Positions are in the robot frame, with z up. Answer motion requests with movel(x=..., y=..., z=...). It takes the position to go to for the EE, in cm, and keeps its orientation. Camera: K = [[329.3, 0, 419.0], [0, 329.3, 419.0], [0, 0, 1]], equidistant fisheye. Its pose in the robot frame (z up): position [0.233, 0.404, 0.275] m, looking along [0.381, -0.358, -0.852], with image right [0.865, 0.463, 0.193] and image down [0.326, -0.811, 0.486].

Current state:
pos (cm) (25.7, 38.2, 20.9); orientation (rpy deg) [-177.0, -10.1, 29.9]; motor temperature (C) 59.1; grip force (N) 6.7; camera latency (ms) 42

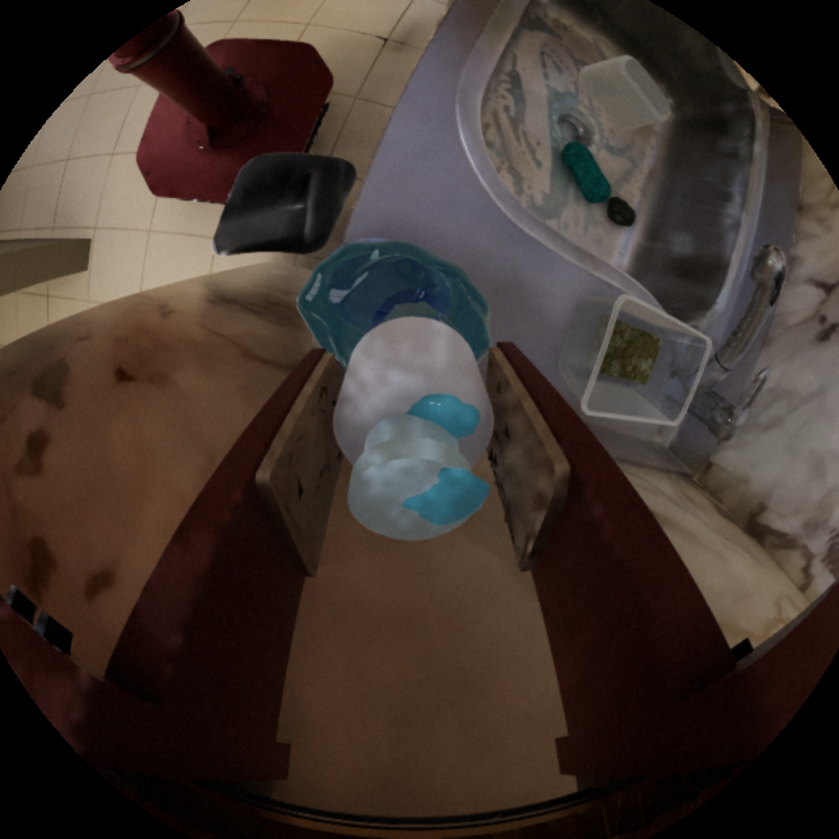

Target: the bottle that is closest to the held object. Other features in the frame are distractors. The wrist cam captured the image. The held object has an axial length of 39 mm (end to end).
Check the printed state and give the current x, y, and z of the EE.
(25.7, 38.2, 20.9)

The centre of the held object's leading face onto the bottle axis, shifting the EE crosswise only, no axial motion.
movel(x=26.3, y=38.5, z=20.9)
